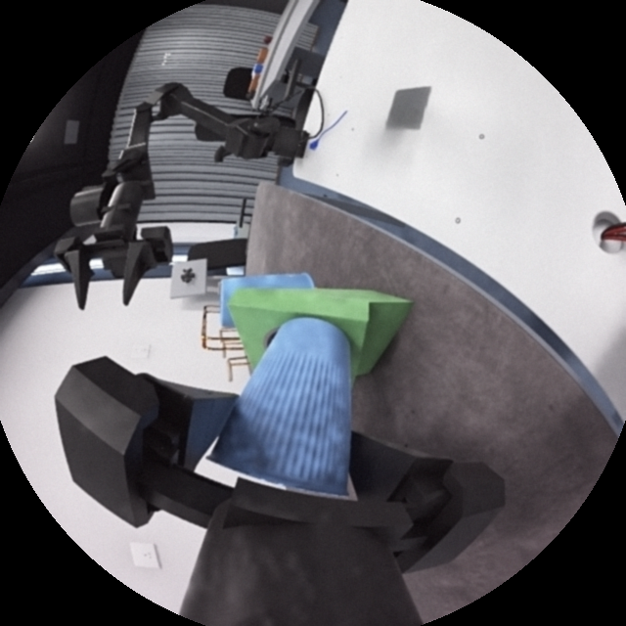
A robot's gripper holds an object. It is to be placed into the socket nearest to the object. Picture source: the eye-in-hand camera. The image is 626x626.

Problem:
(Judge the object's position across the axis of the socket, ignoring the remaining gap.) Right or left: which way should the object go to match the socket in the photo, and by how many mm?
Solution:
Left, 6.9 mm
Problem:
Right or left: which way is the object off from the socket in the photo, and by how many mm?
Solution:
Right, 6.9 mm
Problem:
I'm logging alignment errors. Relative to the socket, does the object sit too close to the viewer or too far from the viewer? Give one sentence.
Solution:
It sits too close to the viewer.
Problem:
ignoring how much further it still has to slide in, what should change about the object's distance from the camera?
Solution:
make it farther
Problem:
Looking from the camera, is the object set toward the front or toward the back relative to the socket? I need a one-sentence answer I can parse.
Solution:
It is set toward the front.
